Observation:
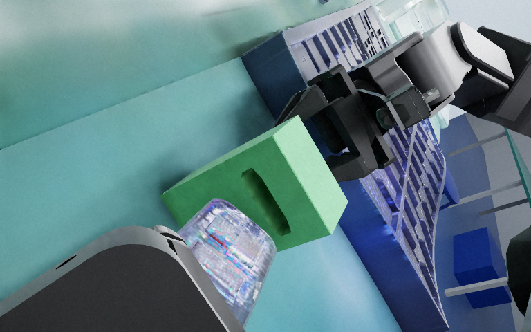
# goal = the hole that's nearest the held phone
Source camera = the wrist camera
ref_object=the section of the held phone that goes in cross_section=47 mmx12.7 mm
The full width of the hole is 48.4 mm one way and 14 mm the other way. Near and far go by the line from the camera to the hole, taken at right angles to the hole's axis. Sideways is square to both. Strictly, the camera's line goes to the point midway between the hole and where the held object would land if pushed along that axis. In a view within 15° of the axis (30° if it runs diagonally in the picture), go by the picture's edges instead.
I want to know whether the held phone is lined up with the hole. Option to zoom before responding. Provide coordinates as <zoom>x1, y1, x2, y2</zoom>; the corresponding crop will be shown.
<zoom>130, 110, 340, 320</zoom>
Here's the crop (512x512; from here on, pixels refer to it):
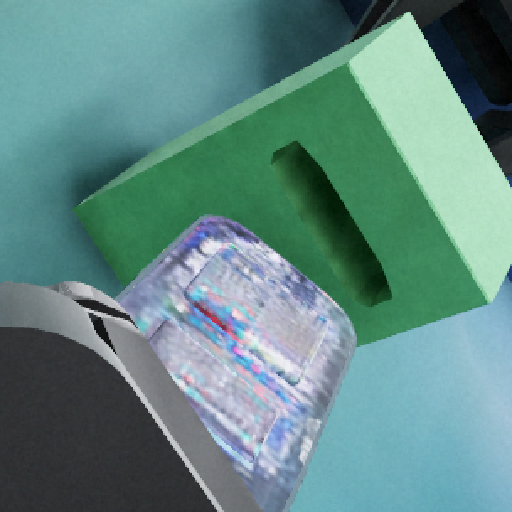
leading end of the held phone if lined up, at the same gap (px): (290, 273)
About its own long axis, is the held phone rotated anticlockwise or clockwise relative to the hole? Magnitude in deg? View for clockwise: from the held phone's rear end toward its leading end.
21° anticlockwise
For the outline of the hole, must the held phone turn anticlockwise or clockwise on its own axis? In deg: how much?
21° clockwise
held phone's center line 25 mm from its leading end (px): (247, 324)
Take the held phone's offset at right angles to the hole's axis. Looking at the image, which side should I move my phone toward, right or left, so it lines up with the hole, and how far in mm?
Right, 1.6 mm
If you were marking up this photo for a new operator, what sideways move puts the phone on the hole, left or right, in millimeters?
Right, 1.6 mm
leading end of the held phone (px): (280, 274)
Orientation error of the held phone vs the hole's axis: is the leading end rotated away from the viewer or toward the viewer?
away
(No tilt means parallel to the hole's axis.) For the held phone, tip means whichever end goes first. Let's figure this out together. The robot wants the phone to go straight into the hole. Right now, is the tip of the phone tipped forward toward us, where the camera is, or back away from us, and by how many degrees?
Back away from us, 11 degrees.
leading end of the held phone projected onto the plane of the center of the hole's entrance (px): (322, 227)
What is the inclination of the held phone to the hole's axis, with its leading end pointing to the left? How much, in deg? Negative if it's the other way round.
+4
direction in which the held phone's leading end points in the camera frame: [0.24, -0.30, 0.92]
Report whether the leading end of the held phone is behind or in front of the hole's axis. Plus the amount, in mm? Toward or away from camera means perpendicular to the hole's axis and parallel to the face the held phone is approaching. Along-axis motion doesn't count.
2.2 mm behind
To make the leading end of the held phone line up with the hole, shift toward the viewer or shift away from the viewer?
toward
